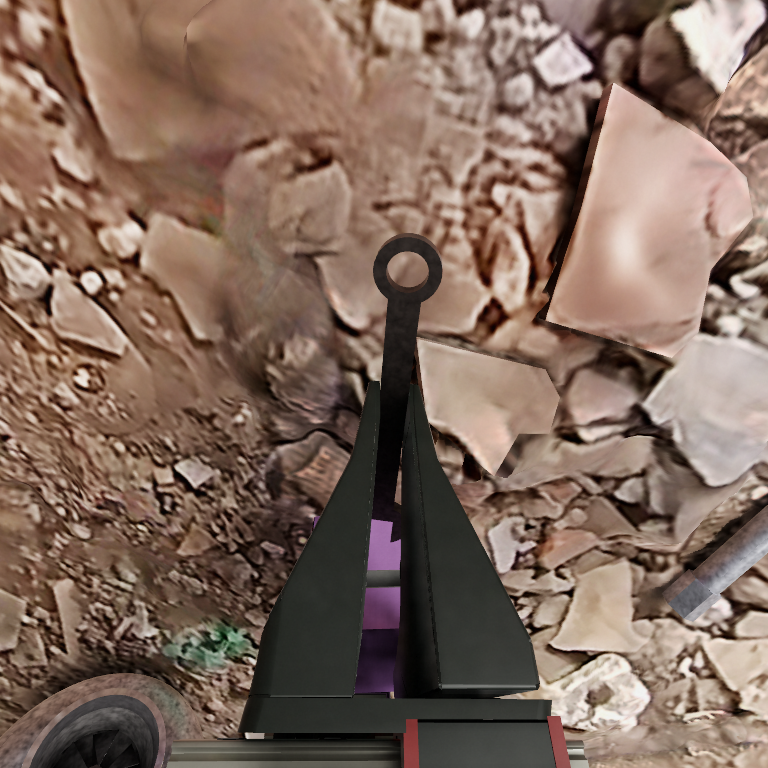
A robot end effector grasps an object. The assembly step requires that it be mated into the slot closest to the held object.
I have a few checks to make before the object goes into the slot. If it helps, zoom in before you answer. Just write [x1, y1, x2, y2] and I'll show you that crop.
[190, 330, 510, 650]
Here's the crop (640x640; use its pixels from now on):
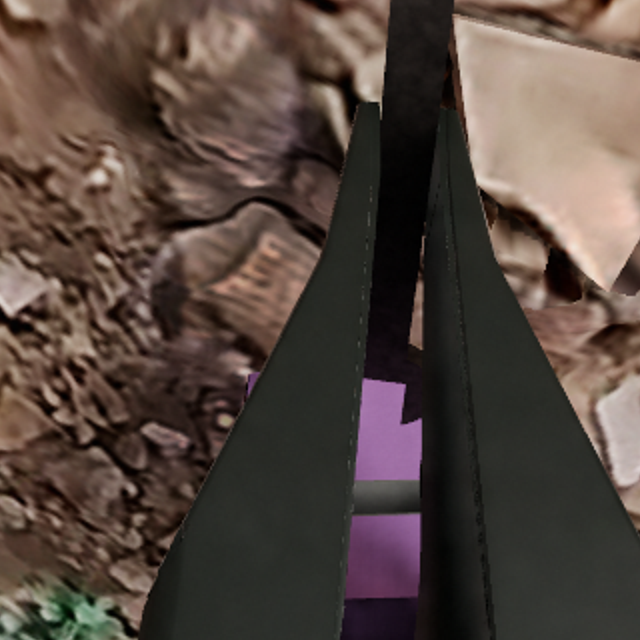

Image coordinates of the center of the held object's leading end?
(377, 413)

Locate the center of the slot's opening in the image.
(364, 497)

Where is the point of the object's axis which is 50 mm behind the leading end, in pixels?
(396, 238)

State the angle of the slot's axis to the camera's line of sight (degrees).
44°

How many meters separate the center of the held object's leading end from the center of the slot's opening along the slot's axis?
0.0229 m

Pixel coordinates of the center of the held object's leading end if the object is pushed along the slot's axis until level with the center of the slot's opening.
(375, 497)

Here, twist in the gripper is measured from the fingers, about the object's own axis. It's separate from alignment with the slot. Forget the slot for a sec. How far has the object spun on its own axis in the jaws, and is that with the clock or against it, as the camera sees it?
7 degrees with the clock

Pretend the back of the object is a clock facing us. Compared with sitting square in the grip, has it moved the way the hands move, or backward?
It has moved the way the hands move, 7°.

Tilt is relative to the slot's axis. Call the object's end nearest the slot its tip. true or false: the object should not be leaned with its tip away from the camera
true

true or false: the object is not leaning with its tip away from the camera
false

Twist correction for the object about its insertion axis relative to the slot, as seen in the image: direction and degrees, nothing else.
counterclockwise 8°

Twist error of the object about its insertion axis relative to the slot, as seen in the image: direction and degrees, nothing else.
clockwise 8°

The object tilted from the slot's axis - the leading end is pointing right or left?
left

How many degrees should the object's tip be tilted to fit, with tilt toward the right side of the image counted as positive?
3°
